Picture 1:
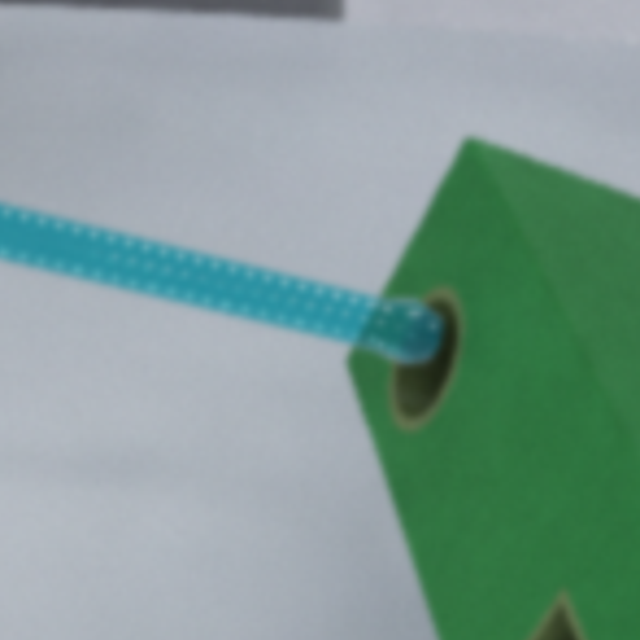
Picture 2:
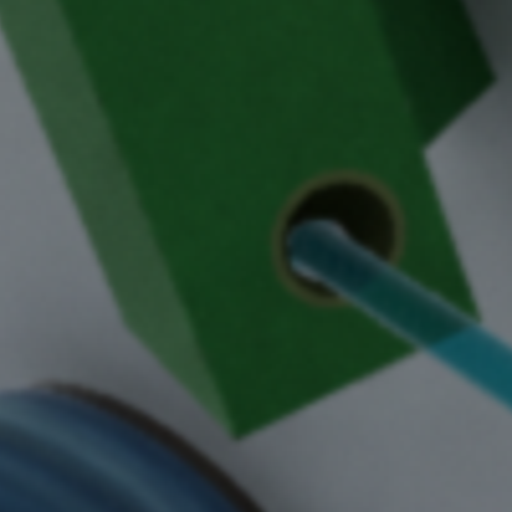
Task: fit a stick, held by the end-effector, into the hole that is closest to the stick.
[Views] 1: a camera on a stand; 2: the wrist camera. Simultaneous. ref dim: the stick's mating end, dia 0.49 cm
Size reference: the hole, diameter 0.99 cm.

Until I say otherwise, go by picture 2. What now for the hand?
Swing the stick's back end 3° left, pivoting on its leading end. Move the stick 3 mm right. Then slide it straight in.
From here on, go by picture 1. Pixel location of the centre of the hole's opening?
(425, 358)
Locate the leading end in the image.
(437, 338)
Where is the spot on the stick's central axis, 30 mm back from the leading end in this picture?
(70, 248)
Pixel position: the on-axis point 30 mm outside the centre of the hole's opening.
(73, 253)
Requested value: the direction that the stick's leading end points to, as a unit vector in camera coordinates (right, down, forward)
[0.92, 0.22, 0.31]
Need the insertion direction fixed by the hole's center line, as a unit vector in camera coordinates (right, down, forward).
[0.90, 0.26, 0.34]
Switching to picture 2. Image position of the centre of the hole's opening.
(339, 239)
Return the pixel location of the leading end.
(305, 240)
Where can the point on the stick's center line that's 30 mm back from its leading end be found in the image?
(472, 351)
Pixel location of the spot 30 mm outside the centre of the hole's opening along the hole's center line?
(487, 358)
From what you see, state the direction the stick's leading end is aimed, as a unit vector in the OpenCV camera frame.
[-0.54, -0.33, 0.77]
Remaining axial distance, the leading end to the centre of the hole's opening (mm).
1 mm
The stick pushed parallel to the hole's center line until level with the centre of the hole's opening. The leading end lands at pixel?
(302, 237)
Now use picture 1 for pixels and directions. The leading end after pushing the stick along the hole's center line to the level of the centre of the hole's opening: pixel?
(446, 341)
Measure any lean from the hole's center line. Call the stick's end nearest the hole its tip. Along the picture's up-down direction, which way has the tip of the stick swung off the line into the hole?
Upward
